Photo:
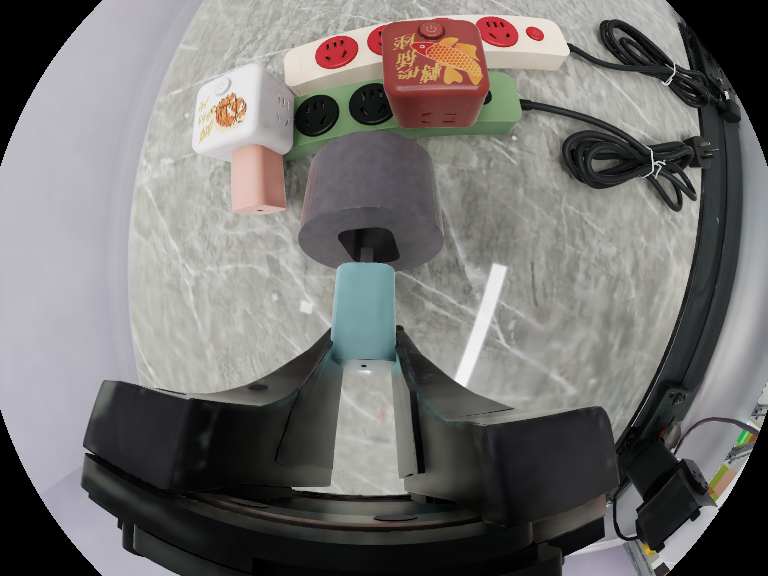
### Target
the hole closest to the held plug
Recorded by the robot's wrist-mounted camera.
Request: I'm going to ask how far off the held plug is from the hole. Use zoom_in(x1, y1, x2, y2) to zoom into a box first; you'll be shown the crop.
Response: zoom_in(250, 140, 530, 420)
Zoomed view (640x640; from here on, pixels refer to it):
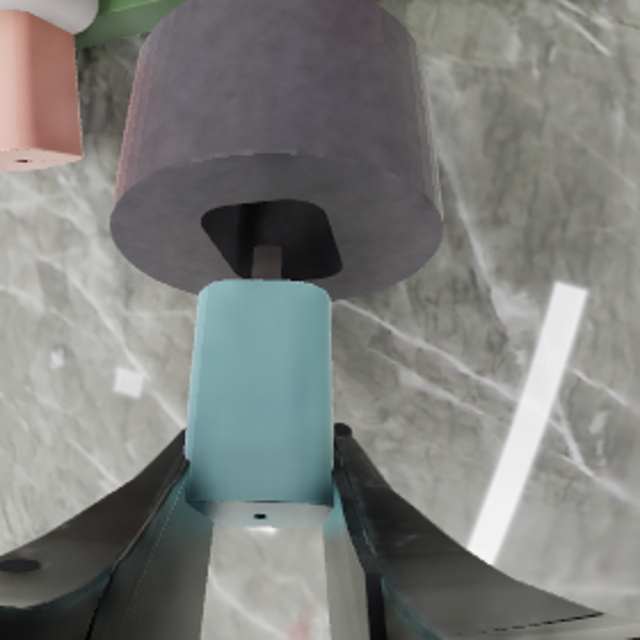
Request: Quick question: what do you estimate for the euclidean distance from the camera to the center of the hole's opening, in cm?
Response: 15.6 cm
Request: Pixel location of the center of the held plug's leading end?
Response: (268, 260)
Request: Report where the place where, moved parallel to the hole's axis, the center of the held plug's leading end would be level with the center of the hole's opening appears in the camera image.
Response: (269, 235)
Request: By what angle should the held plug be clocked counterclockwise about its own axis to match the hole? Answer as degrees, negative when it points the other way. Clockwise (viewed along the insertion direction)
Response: 13
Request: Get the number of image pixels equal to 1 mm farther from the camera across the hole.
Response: 1.8
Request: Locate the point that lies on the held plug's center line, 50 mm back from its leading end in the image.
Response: (260, 475)
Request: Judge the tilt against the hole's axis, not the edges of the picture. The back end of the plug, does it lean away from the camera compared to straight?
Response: No
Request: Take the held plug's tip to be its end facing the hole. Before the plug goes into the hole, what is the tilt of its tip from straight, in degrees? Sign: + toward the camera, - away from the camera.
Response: -5°
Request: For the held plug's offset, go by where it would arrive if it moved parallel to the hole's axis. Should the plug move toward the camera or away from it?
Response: away
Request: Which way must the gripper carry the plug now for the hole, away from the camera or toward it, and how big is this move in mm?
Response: Away from the camera, 6 mm.
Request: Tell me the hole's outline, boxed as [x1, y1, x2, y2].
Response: [201, 199, 342, 282]
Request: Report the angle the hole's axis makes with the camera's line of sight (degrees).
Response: 64°
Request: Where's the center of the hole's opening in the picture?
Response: (276, 246)
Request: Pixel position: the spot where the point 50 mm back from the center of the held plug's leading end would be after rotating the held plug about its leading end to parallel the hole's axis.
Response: (264, 478)
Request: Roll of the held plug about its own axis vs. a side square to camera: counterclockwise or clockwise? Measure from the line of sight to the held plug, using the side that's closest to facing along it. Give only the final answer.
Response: counterclockwise
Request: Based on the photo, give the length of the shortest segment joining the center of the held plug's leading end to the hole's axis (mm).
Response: 6 mm
